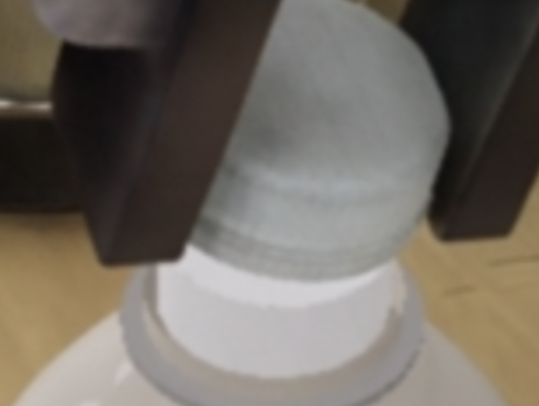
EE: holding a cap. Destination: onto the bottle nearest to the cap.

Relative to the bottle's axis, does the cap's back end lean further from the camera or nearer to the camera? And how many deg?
nearer, 5°
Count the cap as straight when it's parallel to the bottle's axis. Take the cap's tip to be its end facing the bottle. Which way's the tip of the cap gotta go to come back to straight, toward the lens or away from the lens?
Toward
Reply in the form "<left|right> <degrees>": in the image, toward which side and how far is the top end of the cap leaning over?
right 11
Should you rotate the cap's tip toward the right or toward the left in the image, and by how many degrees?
Toward the right, 11°
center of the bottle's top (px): (278, 226)
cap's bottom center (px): (280, 169)
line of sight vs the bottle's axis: 49°
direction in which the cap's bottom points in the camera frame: [-0.33, 0.70, 0.63]
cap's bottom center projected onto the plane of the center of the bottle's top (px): (277, 226)
